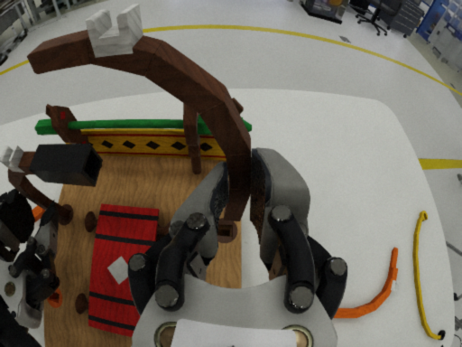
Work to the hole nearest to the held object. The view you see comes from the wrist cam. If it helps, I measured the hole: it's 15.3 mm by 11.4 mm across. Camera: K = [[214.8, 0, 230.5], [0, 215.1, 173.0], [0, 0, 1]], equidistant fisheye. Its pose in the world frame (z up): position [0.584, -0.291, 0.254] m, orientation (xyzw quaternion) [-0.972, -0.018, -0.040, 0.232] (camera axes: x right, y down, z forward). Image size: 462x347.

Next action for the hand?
Tilt the held object's back end 5° toward the bottom of the picture, pivoting on its lower end. Move the held object 5 mm left and 7 mm toward the bottom of the picture. Then slide it straight in.
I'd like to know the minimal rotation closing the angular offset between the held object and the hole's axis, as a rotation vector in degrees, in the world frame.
[5, 0, 0]
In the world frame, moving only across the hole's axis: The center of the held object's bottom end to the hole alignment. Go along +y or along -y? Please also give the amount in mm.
7 mm -y
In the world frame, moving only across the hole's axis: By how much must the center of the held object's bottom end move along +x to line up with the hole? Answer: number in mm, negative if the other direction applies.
-5
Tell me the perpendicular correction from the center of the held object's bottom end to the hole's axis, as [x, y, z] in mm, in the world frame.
[-4.6, -6.6, 0.0]
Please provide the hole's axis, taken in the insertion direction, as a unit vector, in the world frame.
[0.00, 0.00, -1.00]
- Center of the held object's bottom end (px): x=231, y=216
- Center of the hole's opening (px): x=224, y=230
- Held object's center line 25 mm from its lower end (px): x=234, y=206
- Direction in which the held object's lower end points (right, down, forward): [-0.09, 0.52, 0.85]
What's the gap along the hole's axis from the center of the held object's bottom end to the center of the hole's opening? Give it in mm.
Unclear when looking along the axis: probably 26 to 50 mm. A side view would help.
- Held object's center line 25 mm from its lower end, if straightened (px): x=234, y=208
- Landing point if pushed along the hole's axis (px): x=229, y=224
